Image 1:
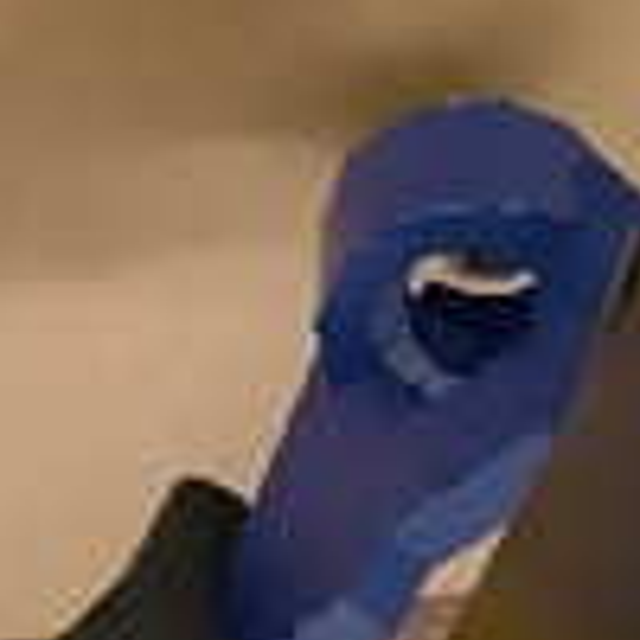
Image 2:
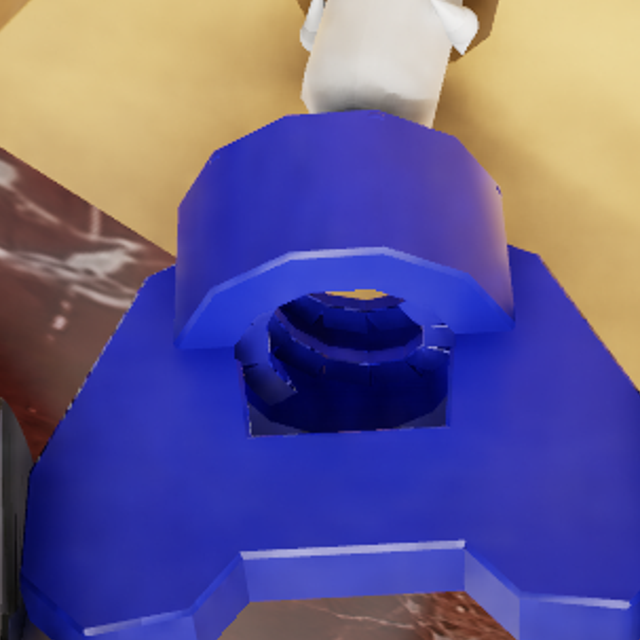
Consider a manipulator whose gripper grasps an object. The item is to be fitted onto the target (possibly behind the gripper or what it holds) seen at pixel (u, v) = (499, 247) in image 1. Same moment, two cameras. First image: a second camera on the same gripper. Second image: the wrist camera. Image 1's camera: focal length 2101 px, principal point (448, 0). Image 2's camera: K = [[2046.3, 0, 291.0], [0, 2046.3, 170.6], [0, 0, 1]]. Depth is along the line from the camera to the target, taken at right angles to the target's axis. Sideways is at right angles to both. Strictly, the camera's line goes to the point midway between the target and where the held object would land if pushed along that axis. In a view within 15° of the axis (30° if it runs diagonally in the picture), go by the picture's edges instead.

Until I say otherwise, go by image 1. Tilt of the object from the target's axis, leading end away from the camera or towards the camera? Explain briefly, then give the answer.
Leading end at (475, 223)
30 mm back along its center line: (485, 533)
If it were straight, that would be at (567, 451)
The difference has a component of 52.3 px away from the camera
At about 14.65 px/mm, that's 52.3 / 14.65 = 3.6 mm
Its back end leans asin(3.6 / 30) = 7° that way, so its leading end points towards the camera
Final answer: towards
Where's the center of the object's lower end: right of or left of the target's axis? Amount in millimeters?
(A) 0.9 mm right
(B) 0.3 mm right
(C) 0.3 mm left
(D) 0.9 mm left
D
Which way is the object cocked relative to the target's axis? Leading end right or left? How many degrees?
12° right
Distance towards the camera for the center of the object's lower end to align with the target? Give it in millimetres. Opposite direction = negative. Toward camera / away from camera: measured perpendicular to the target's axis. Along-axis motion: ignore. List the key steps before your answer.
Image 1: leading end at (475, 223), target at (499, 247)
Image 2: leading end at (340, 220), target at (359, 133)
Let g be the gap along the axis, d the offset away from image 1's camera, and s the offset to the right in image 1
s ≈ -0.9 mm
In image 1 it looks -2.2 mm out along the axis: 0.48 g + 0.88 d + 0.01 s = -2.2
In image 2 it looks 5.8 mm out along the axis: 0.75 g - 0.65 d - 0.08 s = 5.8
Solving: g = 3.7 mm, d = -4.5 mm
Final answer: -4.5
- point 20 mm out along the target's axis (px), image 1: (557, 386)
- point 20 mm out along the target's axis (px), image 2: (291, 377)
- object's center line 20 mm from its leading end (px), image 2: (350, 467)
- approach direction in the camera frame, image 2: [0.22, -0.74, 0.64]
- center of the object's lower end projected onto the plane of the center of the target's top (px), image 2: (352, 178)
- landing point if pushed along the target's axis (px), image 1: (466, 201)
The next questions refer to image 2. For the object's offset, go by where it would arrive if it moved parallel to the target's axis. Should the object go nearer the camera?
Yes
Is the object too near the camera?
No
